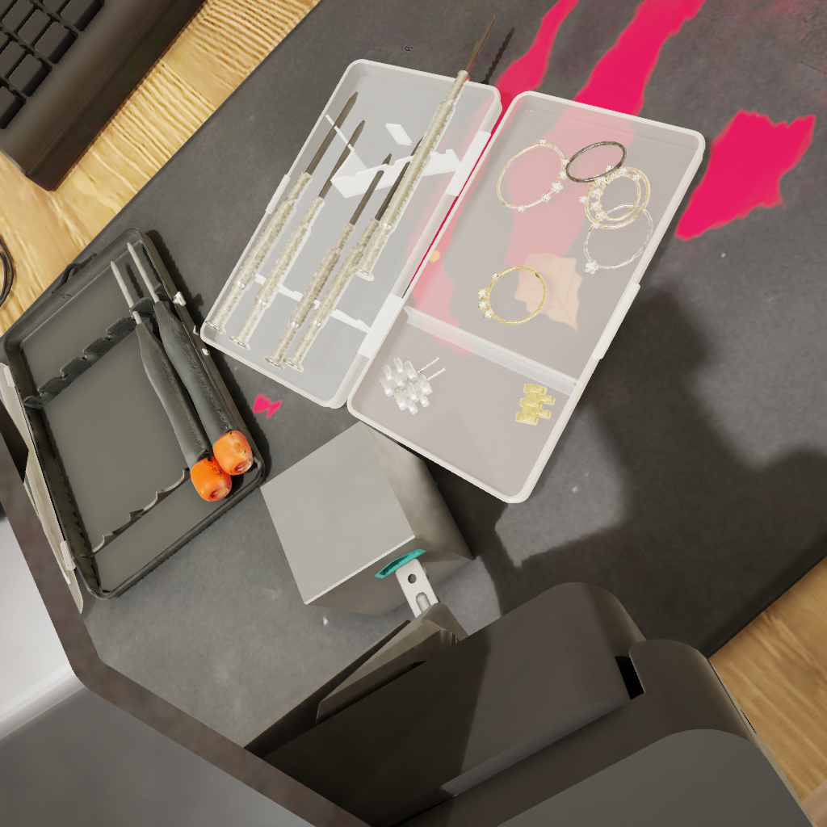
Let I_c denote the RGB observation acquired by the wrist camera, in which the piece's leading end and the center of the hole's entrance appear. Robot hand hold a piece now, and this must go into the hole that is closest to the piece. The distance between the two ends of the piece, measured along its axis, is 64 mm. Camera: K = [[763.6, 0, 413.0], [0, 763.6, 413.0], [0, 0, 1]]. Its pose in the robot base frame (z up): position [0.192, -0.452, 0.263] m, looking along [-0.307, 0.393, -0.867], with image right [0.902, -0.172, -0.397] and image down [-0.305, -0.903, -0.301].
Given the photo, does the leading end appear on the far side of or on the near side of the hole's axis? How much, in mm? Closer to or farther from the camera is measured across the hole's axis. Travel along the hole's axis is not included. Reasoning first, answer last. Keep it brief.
Leading end at (405,563), hole at (398,563)
Gap along the axis ≈ 1.4 mm
Pushed straight in, it lands at (403,558)
Its miss has a component of 2.2 px to the near side
Scale that way ≈ 1.31 px/mm
Offset = 2.2 / 1.31 = 1.7 mm
Final answer: Near side, 1.7 mm

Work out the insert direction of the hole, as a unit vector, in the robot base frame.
[-0.27, 0.96, 0.00]

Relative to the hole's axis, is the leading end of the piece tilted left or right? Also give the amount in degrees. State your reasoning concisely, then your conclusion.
Leading end at (405,563)
10 mm back along its center line: (423,601)
If it were straight, that would be at (423,601)
The difference has a component of 0.3 px right
At about 4.33 px/mm, that's 0.3 / 4.33 = 0.1 mm
Its back end leans asin(0.1 / 10) = 1° that way, so its leading end points left
Final answer: Left, 1°

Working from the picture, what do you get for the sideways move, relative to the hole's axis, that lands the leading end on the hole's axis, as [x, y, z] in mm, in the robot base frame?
[-2.0, -0.6, -1.1]

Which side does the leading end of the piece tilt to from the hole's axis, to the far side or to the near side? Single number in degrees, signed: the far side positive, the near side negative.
0

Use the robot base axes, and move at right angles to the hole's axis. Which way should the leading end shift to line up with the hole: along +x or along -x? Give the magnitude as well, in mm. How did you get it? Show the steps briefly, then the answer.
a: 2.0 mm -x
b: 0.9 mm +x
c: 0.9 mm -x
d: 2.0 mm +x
Move right ≈ -1.6 mm, along [0.91, 0.26, -0.32]
Move to the far side ≈ 1.7 mm, along [-0.30, -0.09, -0.95]
x: -1.6 × 0.91 + 1.7 × -0.3 = -2.0 mm
Final answer: a

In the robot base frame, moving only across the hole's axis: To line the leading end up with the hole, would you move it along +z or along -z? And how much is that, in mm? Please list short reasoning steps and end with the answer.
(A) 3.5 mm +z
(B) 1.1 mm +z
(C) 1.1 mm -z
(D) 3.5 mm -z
Move right ≈ -1.6 mm, along [0.91, 0.26, -0.32]
Move to the far side ≈ 1.7 mm, along [-0.30, -0.09, -0.95]
z: -1.6 × -0.32 + 1.7 × -0.95 = -1.1 mm
Final answer: C
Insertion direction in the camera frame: [-0.41, -0.79, 0.46]
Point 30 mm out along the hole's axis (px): (452,681)
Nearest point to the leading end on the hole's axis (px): (400,568)
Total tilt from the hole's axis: 0°
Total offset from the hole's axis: 2.3 mm
